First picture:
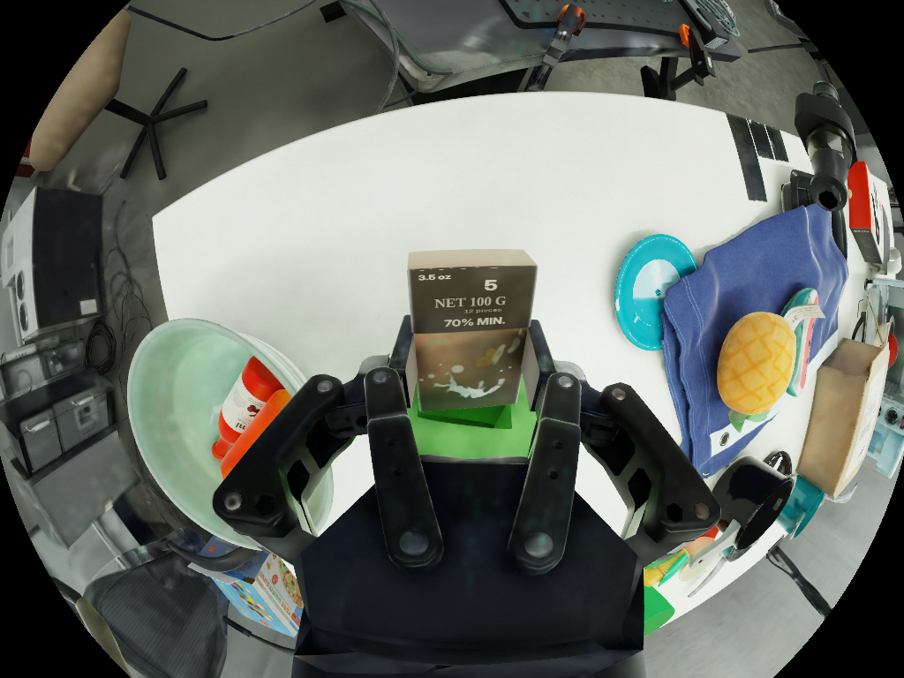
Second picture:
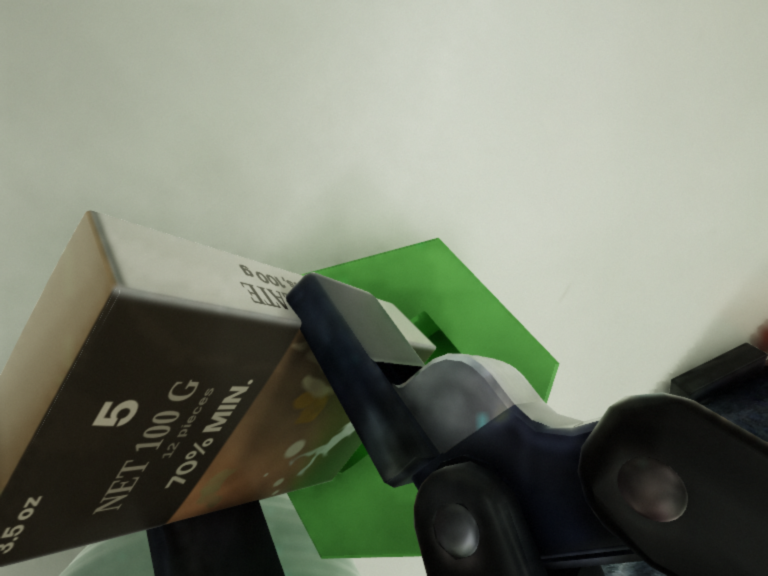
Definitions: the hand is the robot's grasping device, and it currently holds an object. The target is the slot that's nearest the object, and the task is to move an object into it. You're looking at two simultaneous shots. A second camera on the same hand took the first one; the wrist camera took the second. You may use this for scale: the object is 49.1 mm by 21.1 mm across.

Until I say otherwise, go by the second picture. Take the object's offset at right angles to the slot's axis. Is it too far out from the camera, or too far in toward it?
Too far out from the camera, 2.6 mm.
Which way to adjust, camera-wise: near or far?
Near.
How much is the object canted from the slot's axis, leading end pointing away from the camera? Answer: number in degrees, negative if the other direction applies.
-14.4
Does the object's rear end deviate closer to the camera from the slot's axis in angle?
no
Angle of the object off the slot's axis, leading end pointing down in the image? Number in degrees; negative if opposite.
+0.2
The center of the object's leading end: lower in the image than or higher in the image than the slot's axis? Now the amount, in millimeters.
higher, 0.2 mm
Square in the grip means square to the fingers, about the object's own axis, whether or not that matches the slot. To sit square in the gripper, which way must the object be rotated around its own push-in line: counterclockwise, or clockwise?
It must be rotated clockwise, by 8.0 degrees.
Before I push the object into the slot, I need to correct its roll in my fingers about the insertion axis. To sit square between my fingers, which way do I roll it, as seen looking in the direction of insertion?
Clockwise
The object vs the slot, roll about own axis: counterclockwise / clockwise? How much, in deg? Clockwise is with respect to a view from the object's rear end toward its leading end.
counterclockwise, 7.5°
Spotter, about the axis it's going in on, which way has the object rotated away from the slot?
Counterclockwise
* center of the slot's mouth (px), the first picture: [466, 407]
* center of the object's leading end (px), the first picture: [466, 394]
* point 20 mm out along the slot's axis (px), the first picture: [475, 385]
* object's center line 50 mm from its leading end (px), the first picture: [469, 310]
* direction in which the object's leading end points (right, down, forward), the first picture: [0.00, 0.82, 0.58]
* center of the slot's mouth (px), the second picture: [381, 391]
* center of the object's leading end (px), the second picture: [361, 390]
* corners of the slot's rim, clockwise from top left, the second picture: [301, 413], [421, 307], [472, 366], [340, 477]
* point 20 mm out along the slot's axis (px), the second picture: [353, 391]
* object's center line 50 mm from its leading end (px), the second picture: [191, 390]
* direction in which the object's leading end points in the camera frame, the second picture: [0.57, 0.20, 0.79]
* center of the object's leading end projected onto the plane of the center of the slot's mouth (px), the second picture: [373, 390]
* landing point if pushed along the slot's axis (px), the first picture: [462, 403]
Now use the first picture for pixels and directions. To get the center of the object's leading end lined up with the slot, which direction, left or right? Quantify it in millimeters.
right, 2.4 mm
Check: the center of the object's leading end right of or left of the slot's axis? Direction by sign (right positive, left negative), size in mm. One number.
-2.4
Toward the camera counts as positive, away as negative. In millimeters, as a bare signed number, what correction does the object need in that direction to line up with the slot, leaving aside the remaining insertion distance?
1.1
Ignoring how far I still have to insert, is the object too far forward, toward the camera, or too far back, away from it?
It's too far back.
